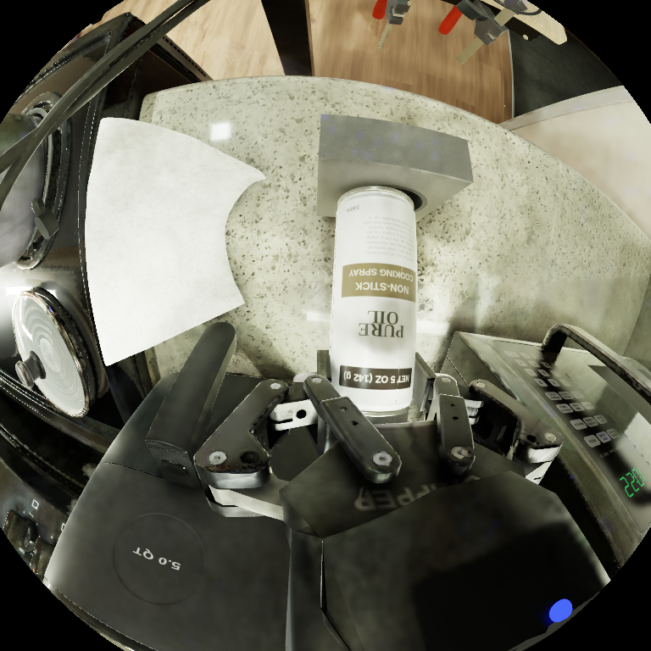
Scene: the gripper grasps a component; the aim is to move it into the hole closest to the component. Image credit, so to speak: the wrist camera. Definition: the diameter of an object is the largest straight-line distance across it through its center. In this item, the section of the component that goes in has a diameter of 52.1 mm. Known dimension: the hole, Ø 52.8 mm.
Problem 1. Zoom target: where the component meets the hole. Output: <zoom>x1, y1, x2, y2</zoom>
<zoom>160, 100, 530, 470</zoom>
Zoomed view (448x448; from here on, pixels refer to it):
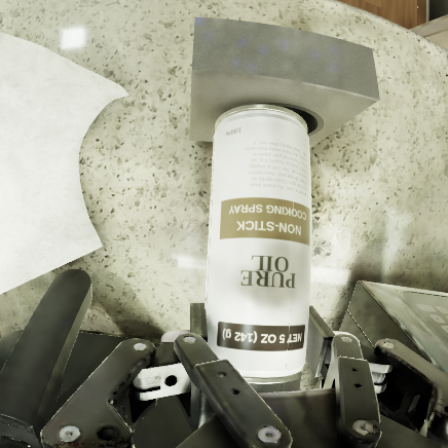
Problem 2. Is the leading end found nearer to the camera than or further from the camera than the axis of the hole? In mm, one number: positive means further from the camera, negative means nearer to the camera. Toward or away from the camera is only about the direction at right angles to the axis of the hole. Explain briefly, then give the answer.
Leading end at [261, 128], hole at [272, 124]
Gap along the axis ≈ 5.6 mm
Pushed straight in, it lands at [261, 119]
Its miss has a component of 4.3 px nearer to the camera
Scale that way ≈ 0.64 px/mm
Offset = 4.3 / 0.64 = 6.7 mm
Answer: -6.7
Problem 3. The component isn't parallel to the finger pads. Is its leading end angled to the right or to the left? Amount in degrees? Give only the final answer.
1° right
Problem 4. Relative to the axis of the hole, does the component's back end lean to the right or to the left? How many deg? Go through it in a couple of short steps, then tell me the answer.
Leading end at [261, 128]
50 mm back along its center line: [260, 214]
If it were straight, that would be at [259, 217]
The difference has a component of 1.0 px to the right
At about 1.91 px/mm, that's 1.0 / 1.91 = 0.5 mm
Its back end leans asin(0.5 / 50) = 1° that way, so its leading end points to the left
Answer: 1° right
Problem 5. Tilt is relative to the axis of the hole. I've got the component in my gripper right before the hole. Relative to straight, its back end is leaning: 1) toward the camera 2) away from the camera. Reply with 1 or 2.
1
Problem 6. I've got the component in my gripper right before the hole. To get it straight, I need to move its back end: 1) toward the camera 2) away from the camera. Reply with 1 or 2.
2
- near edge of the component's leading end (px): [260, 103]
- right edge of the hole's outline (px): [317, 126]
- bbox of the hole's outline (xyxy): [226, 105, 317, 138]
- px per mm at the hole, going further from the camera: 0.6
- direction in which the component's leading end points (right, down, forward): [0.06, -1.00, 0.05]
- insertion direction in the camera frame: [0.04, -0.99, -0.10]
